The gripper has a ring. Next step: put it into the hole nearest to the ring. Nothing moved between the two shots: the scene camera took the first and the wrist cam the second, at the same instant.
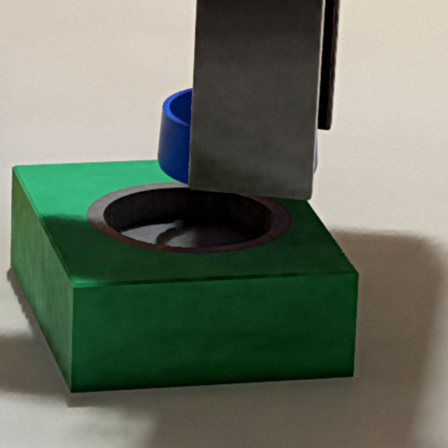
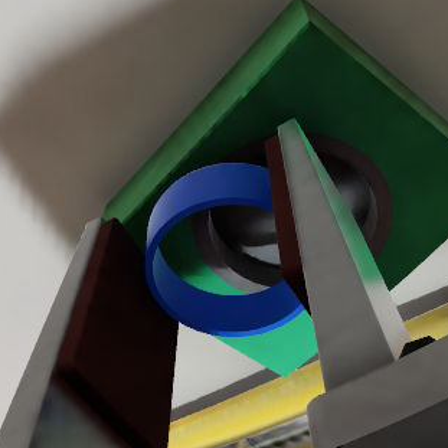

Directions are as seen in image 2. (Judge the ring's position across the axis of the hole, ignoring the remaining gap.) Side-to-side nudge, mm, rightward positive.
12.1 mm
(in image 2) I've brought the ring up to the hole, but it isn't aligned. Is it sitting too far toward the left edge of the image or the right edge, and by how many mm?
The left edge, 12.1 mm
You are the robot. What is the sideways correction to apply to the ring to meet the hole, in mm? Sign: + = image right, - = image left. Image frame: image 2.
+12.1 mm
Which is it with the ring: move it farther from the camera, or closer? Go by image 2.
Move it farther from the camera, 3.6 mm.
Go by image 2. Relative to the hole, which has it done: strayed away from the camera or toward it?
toward
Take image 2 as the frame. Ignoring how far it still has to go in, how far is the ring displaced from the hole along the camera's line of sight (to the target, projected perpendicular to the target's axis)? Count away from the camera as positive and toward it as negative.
-3.6 mm
